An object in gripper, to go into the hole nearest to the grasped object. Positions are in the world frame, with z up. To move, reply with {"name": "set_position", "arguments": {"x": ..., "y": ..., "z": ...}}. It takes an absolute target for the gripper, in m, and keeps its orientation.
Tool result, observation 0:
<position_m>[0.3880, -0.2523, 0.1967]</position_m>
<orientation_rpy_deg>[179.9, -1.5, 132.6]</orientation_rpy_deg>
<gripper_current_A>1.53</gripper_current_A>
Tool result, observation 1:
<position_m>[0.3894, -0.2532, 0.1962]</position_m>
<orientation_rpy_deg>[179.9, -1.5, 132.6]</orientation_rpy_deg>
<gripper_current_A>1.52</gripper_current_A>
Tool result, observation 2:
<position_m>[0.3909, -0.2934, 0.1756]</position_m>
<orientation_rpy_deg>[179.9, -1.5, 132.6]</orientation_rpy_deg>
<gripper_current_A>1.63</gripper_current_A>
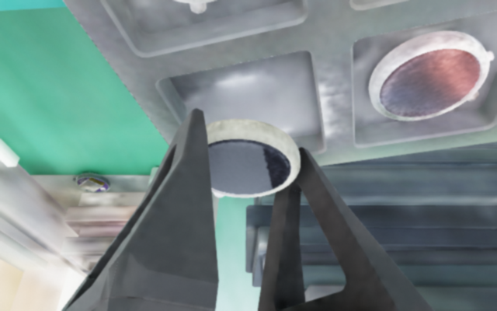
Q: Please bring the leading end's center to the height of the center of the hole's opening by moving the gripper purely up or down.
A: {"name": "set_position", "arguments": {"x": 0.3909, "y": -0.2934, "z": 0.1545}}
